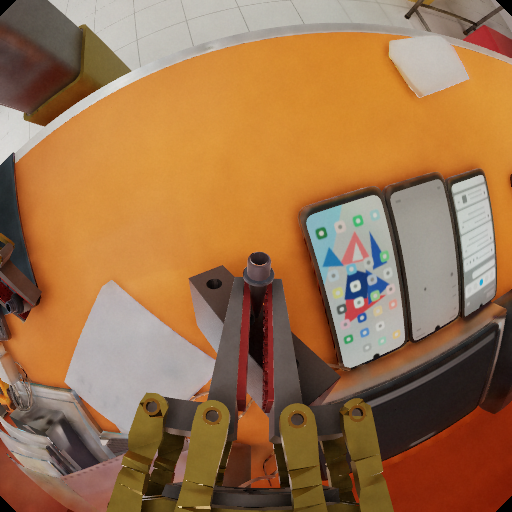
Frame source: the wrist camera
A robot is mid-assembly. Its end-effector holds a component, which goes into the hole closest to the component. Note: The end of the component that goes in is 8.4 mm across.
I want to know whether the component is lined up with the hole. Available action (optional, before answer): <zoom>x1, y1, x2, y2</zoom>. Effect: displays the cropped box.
<zoom>200, 250, 300, 350</zoom>
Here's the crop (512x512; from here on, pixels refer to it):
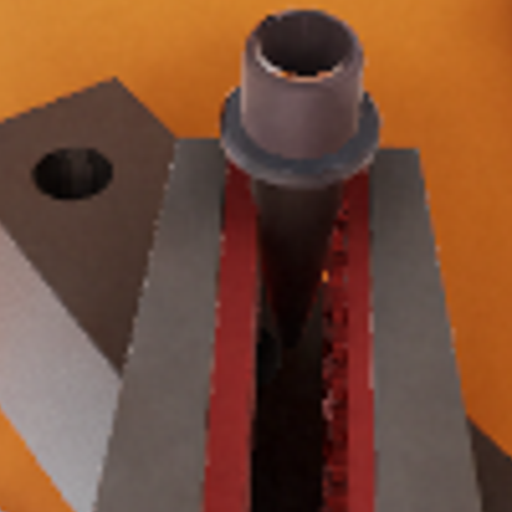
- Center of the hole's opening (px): (235,355)
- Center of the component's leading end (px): (289,340)
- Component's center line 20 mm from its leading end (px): (295,219)
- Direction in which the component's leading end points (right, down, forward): [-0.03, 0.74, 0.67]
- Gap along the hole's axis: 2.5 mm
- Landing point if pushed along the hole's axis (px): (288,355)
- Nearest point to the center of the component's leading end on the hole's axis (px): (235,340)

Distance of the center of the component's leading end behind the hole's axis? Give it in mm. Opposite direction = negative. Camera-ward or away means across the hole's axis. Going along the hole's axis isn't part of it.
0.4

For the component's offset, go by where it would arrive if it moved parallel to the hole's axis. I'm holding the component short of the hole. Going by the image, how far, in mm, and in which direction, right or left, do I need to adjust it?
5.6 mm, left

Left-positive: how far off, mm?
-5.6 mm

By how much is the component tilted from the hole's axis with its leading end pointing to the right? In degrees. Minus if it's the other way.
1

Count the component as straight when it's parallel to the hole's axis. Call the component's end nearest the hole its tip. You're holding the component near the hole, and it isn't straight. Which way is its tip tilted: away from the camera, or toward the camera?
away

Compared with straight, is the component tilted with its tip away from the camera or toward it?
It's tilted with its tip away from the camera.
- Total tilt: 7 degrees
